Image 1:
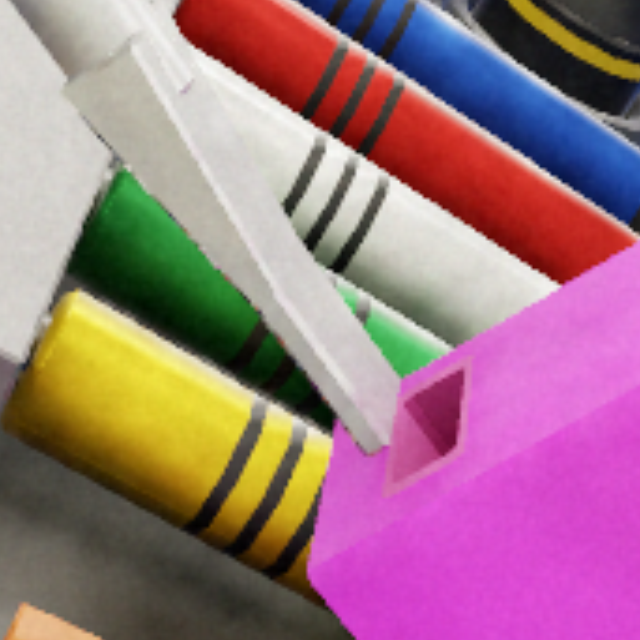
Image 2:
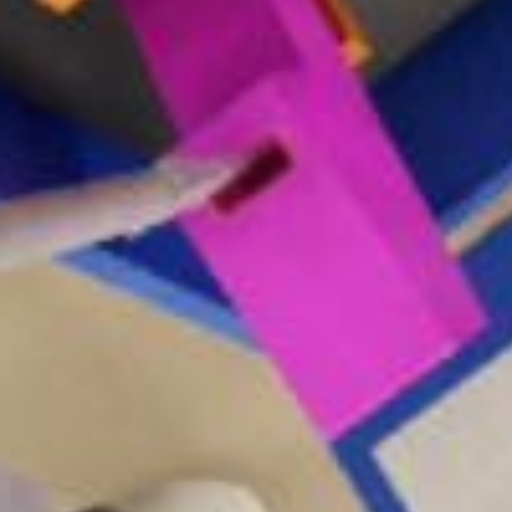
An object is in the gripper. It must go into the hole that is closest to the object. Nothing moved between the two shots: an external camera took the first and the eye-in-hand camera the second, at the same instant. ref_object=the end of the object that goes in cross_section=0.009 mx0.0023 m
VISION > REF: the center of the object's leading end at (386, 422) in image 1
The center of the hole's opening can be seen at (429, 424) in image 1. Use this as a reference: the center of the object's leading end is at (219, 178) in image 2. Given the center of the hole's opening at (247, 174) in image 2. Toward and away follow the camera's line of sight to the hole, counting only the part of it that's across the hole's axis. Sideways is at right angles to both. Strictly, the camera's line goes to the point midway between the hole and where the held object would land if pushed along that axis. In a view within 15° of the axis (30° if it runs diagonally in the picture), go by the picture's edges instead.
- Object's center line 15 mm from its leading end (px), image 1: (233, 213)
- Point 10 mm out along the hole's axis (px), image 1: (333, 292)
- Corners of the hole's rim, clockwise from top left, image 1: (403, 401), (465, 365), (457, 448), (390, 486)
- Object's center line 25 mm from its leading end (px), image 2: (148, 197)
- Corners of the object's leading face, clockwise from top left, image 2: (187, 193), (242, 150), (252, 164), (196, 206)
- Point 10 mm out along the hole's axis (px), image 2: (220, 181)
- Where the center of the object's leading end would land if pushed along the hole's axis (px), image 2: (226, 177)
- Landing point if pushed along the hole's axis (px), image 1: (408, 452)

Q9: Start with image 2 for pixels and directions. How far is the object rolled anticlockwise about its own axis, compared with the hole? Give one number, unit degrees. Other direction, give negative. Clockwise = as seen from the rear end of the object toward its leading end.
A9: 0

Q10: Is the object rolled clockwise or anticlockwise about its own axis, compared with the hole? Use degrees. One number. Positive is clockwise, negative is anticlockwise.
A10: 0

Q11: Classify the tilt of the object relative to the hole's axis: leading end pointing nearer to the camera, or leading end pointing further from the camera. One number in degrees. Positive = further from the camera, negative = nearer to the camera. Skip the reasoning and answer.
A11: 1

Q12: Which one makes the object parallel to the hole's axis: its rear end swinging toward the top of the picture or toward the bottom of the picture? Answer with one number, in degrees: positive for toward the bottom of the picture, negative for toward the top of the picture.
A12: 0

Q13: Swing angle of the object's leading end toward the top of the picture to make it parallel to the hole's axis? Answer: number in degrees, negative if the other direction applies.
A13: 0

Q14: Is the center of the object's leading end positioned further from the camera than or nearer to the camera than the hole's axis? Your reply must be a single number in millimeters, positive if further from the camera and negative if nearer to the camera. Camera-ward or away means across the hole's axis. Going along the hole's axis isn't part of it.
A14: 2.8

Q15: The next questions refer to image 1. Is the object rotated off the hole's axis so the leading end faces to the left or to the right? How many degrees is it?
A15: 0 degrees
